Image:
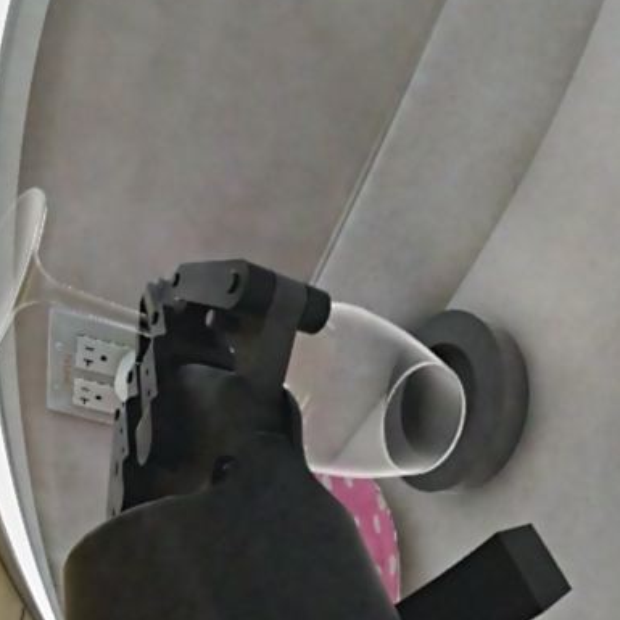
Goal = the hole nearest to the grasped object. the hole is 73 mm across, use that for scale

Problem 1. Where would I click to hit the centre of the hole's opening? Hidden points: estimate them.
(434, 399)
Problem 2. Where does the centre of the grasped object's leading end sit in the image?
(420, 417)
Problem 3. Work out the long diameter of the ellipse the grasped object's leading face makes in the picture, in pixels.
116 px
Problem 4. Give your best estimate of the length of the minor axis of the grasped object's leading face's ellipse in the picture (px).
79 px
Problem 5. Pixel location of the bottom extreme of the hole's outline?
(422, 455)
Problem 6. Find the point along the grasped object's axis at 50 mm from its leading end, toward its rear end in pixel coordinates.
(353, 395)
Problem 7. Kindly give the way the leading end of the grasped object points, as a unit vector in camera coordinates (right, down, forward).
[0.89, 0.32, 0.33]
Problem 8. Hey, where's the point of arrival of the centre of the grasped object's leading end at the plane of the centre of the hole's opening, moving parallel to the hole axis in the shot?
(448, 422)
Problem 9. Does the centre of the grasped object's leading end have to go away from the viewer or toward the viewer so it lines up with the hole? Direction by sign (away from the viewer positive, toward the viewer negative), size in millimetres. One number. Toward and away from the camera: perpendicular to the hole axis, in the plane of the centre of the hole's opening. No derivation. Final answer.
+17.5
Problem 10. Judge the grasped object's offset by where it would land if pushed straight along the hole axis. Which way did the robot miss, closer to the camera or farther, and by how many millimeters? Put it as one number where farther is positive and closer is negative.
-17.5 mm
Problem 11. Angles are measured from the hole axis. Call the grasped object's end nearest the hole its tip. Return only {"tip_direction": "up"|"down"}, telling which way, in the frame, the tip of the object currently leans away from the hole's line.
{"tip_direction": "down"}
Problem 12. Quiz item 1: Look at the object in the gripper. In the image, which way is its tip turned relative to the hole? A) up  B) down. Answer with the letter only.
B
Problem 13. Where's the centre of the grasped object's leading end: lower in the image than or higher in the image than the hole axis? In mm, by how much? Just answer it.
Lower, 12.5 mm
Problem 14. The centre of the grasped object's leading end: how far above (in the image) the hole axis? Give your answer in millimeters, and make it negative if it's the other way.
-12.5
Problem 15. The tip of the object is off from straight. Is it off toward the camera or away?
away
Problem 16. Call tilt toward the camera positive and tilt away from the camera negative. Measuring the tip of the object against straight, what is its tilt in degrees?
-6°
